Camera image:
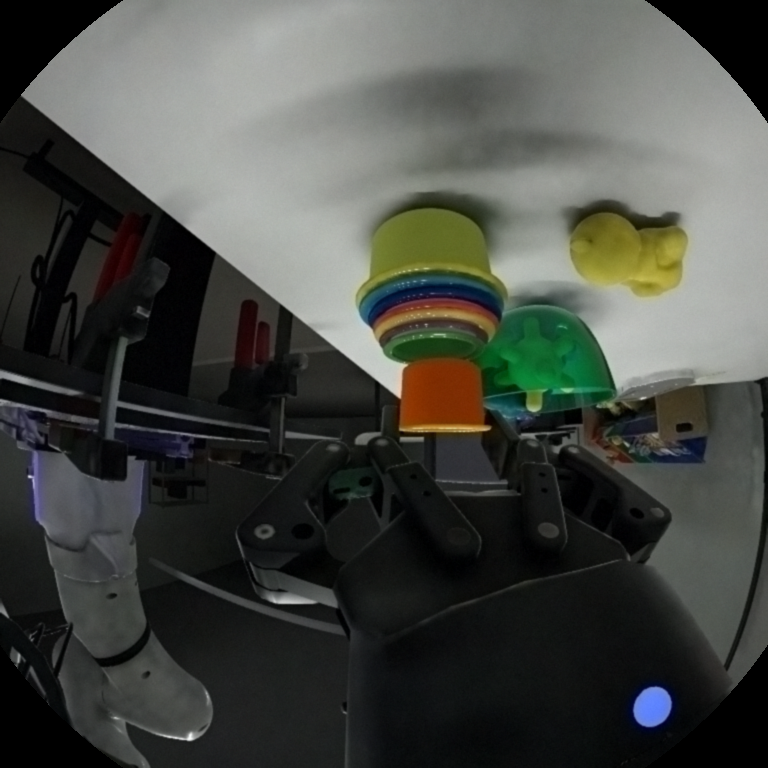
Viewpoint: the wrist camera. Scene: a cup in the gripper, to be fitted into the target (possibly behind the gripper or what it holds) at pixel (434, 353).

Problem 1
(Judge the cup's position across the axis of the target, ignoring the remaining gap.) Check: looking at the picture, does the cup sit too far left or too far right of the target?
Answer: Too far right

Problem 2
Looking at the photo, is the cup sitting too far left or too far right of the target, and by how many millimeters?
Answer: Too far right, 3.7 mm

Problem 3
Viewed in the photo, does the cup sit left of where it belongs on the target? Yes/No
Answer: No

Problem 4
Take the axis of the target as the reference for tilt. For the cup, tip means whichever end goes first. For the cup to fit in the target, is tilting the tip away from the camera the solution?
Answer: Yes

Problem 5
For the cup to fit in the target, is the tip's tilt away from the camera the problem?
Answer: No

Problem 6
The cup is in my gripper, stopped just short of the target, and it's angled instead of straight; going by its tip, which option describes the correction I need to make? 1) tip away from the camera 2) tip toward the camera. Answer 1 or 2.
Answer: 1
